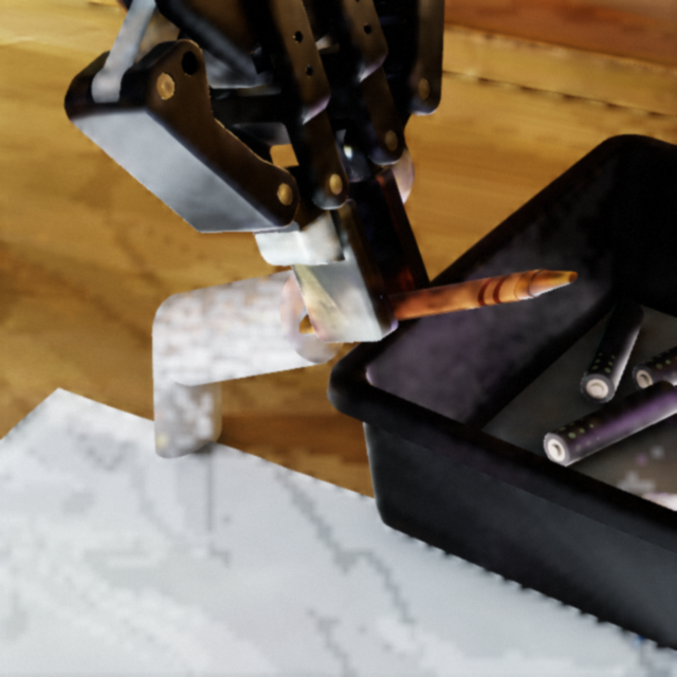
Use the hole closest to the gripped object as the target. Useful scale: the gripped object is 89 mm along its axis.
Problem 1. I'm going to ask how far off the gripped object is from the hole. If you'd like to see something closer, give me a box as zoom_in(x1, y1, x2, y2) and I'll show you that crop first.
zoom_in(250, 270, 420, 440)
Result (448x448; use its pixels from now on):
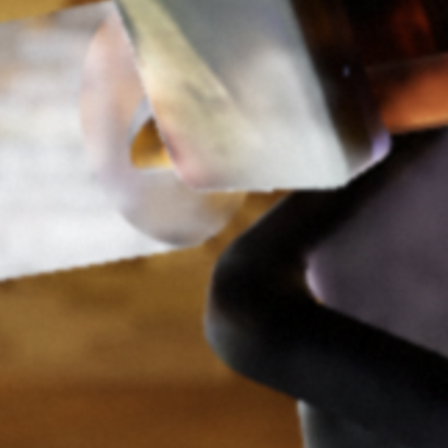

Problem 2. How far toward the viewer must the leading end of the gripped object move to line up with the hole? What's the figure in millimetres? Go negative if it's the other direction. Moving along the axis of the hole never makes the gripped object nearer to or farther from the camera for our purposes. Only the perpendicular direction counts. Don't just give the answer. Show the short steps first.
Leading end at [159, 138], hole at [169, 119]
Gap along the axis ≈ 2.0 mm
Pushed straight in, it lands at [145, 140]
Its miss has a component of 27.3 px toward the viewer
Scale that way ≈ 6.8 px/mm
Offset = 27.3 / 6.8 = 4.0 mm
So: -4.0

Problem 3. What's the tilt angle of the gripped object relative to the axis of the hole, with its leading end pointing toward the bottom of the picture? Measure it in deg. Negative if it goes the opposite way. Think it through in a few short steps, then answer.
Leading end at [159, 138]
30 mm back along its center line: [379, 100]
If it were straight, that would be at [377, 97]
The difference has a component of 3.7 px toward the bottom of the picture
At about 10.21 px/mm, that's 3.7 / 10.21 = 0.4 mm
Its rear end leans asin(0.4 / 30) = 1° that way, so its leading end points toward the top of the picture
So: -1
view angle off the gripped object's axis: 47°
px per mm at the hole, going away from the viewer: 6.8
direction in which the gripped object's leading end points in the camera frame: [-0.72, 0.12, 0.68]
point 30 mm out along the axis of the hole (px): [386, 78]
